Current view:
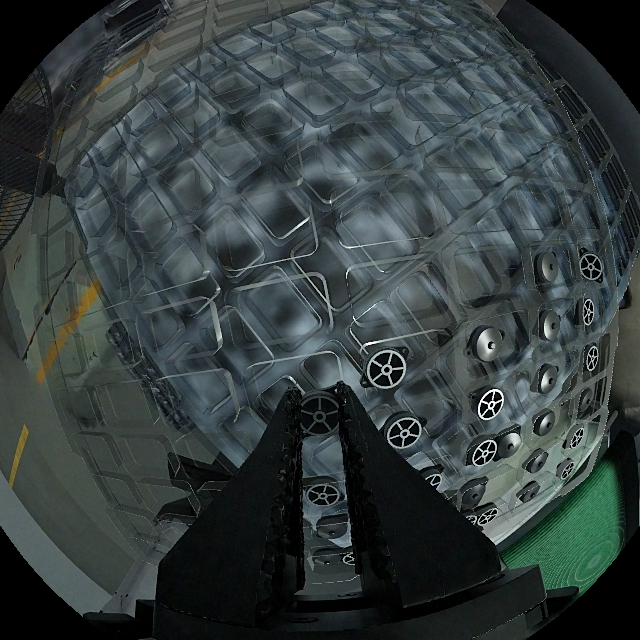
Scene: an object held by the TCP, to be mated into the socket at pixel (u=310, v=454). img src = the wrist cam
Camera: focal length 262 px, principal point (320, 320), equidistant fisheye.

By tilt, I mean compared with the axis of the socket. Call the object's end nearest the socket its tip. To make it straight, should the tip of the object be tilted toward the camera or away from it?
The tip should be tilted 4° toward the camera.
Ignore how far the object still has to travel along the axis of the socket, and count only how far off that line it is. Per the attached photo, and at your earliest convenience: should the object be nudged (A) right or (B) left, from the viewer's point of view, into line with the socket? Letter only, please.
B
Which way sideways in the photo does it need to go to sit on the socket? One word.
left
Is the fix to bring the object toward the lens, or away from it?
Away from the lens, 25 mm.
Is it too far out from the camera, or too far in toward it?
Too far in toward the camera, 25 mm.
